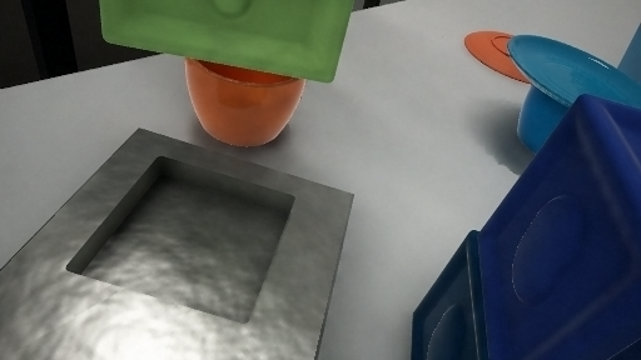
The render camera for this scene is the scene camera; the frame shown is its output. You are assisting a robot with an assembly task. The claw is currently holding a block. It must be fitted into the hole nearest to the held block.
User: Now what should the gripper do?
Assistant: Tilt the block's top 7 deg closer to the camera, pivoting on its leading end. Turn it 13 deg clockwise, as seen from its top. Shift the block 9 mm left and 25 mm closer to the camera. Then guide it straight in.
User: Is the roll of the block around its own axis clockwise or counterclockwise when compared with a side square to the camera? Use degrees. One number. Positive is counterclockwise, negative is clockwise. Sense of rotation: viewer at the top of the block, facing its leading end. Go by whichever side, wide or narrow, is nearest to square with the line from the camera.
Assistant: -5
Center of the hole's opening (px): (196, 227)
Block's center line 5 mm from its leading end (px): (237, 13)
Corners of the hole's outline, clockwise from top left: (159, 154), (296, 196), (246, 327), (63, 269)
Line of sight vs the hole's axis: 39 deg
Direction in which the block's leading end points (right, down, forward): [-0.21, 0.79, 0.57]
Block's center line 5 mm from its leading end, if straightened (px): (237, 14)
